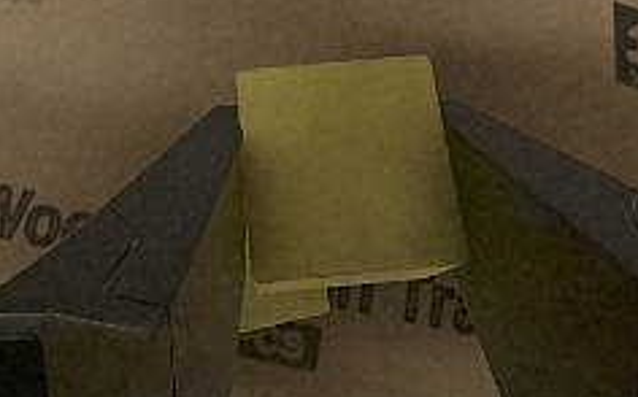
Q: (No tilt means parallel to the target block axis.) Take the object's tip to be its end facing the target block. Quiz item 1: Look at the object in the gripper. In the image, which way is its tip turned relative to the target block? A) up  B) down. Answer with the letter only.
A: B

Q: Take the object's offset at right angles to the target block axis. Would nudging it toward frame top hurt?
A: Yes

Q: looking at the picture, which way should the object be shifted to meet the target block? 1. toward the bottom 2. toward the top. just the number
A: 1

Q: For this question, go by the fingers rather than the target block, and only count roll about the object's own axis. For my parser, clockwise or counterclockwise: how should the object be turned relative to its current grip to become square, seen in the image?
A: clockwise

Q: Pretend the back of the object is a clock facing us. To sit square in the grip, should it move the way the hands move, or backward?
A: It should move the way the hands move, 3.2°.

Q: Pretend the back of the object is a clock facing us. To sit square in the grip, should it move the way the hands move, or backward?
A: It should move the way the hands move, 3.2°.

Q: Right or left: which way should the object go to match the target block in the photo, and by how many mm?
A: Left, 13.7 mm

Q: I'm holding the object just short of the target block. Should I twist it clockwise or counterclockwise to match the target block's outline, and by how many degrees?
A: Counterclockwise, 7.0 degrees.
